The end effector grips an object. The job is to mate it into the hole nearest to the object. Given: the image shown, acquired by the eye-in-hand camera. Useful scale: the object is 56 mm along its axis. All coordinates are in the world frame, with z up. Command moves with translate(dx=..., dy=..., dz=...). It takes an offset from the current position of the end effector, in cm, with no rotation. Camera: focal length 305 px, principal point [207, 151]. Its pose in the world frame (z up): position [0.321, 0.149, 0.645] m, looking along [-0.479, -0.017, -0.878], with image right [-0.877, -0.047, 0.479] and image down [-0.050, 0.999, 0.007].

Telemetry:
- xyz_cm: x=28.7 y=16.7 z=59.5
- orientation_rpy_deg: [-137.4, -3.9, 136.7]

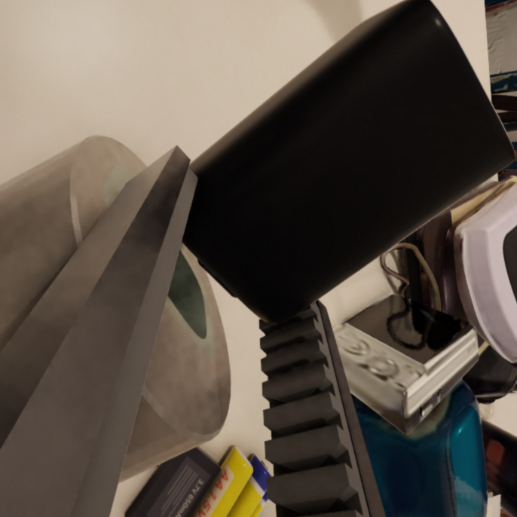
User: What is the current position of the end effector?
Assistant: x=28.7 y=16.7 z=59.5
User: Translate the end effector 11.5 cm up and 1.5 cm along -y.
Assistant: translate(dx=0.0, dy=-1.5, dz=11.5)
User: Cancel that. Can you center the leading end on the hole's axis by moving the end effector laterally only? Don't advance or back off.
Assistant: translate(dx=-0.3, dy=-0.3, dz=-0.8)
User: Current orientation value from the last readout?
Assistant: [-137.4, -3.9, 136.7]
